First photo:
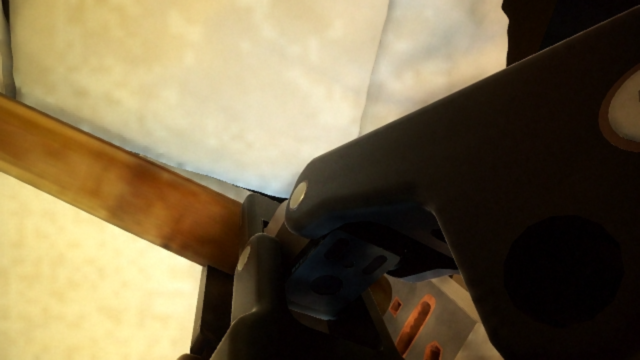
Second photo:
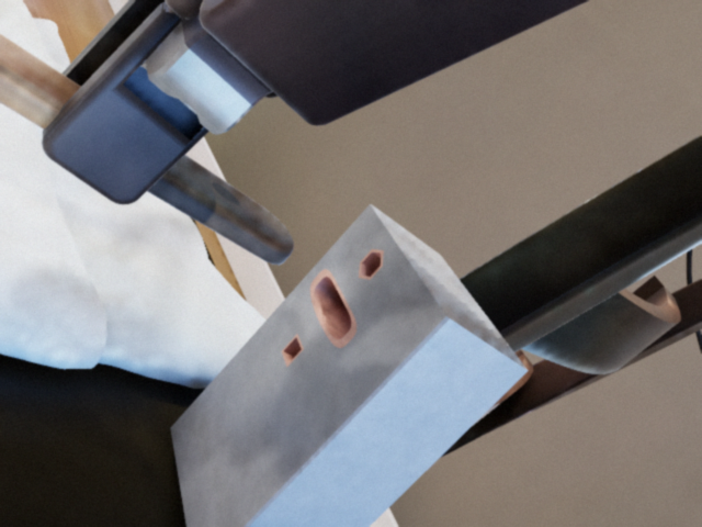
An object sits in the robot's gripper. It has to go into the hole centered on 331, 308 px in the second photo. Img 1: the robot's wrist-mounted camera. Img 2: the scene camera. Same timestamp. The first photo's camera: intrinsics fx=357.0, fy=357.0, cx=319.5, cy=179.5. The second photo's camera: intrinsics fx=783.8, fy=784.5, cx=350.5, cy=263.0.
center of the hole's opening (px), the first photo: [412, 328]
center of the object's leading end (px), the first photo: [382, 308]
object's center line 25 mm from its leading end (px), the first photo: [323, 281]
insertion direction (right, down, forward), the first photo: [0.85, 0.45, 0.28]
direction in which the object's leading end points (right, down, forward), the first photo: [0.84, 0.46, 0.27]
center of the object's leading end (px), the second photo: [283, 246]
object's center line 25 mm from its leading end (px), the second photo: [201, 195]
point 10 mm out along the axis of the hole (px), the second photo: [302, 291]
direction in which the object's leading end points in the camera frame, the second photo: [0.70, 0.45, 0.55]
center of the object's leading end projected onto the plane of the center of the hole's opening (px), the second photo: [340, 282]
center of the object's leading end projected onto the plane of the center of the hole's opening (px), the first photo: [425, 327]
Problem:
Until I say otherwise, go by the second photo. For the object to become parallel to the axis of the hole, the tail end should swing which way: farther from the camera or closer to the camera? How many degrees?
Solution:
1° closer
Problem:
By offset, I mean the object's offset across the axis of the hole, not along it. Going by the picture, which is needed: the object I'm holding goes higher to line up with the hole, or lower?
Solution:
lower
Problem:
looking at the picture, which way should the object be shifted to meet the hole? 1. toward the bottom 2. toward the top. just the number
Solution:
1
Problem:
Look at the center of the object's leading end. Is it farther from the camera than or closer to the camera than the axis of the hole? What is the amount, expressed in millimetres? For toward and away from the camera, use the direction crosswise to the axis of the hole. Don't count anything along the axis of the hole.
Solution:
2 mm farther
